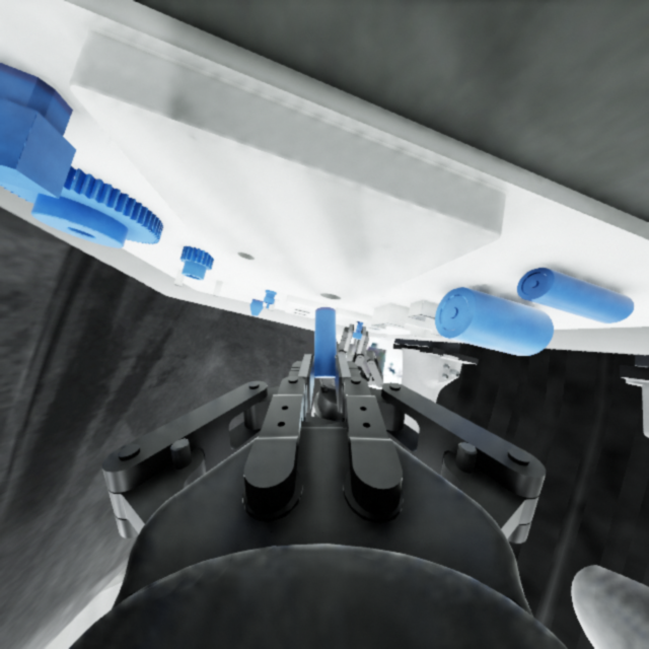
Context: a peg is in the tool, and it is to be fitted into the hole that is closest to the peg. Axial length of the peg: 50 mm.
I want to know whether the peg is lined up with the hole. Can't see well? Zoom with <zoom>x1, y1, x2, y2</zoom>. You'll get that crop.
<zoom>250, 270, 380, 400</zoom>
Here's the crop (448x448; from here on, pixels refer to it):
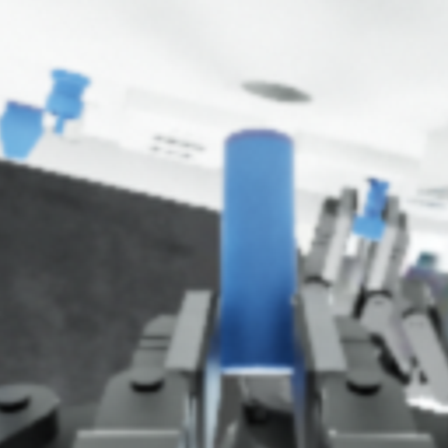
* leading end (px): (258, 140)
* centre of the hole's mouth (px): (277, 93)
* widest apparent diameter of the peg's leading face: 72 px
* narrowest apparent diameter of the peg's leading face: 26 px
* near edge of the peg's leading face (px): (259, 127)
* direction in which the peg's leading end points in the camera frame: [0.00, -0.95, 0.30]
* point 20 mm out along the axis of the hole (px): (259, 178)
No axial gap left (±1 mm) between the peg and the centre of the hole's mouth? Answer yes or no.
no
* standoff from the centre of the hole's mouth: 12 mm
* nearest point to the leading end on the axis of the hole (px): (266, 144)
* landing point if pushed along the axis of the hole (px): (269, 88)
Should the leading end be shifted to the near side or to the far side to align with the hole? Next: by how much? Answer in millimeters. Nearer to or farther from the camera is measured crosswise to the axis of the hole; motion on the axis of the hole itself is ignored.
Can't tell exactly from this view: probably between 10 mm to the near side and 5 mm to the far side. A closer look or another angle would help.
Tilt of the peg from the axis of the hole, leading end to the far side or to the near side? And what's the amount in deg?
far side, 12 deg
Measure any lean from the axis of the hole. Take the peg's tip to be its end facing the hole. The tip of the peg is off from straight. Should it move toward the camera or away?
toward
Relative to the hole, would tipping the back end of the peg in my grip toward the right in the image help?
No
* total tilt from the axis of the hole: 16 deg
